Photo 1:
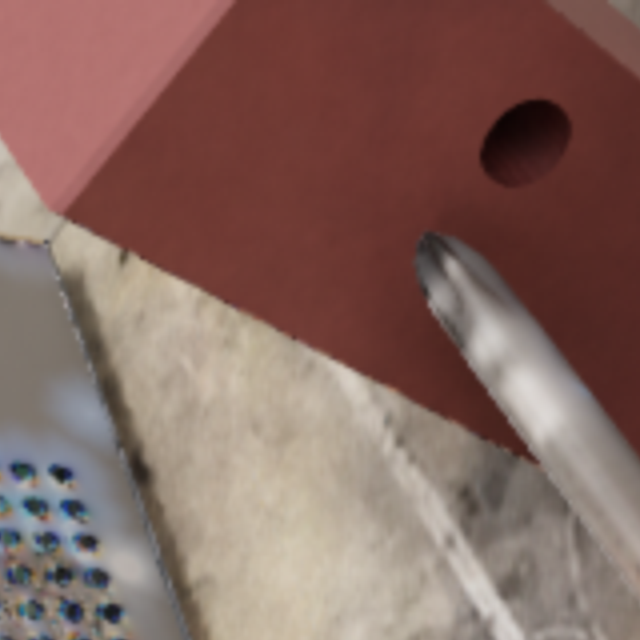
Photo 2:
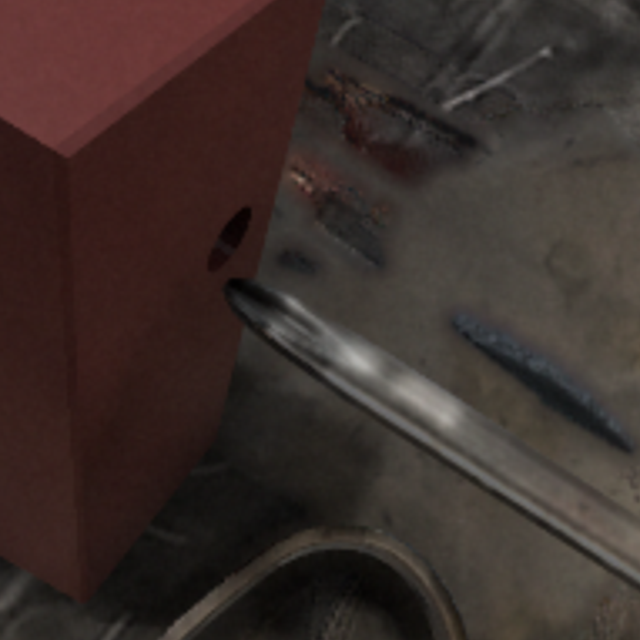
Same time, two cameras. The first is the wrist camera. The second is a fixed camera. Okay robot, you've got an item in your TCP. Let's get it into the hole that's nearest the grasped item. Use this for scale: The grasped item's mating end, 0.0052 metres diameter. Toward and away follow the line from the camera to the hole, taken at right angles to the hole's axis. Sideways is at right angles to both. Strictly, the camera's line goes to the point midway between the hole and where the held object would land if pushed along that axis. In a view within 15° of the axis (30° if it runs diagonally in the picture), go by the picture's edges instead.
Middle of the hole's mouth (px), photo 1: [525, 143]
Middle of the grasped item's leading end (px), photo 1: [425, 236]
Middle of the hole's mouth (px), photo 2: [229, 239]
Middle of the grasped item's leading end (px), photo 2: [224, 284]
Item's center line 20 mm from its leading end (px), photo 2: [430, 419]
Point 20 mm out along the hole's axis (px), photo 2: [414, 354]
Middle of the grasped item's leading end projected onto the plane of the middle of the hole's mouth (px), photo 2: [179, 257]
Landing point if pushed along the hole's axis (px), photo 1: [397, 201]
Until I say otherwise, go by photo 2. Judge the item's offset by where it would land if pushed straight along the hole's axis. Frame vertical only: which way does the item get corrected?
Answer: Toward the top
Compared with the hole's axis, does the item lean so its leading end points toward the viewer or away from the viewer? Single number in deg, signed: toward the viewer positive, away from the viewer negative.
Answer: -1
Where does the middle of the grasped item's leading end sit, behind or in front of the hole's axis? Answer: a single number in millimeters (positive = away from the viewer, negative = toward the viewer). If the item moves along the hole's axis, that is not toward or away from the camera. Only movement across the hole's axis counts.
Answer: -9.4
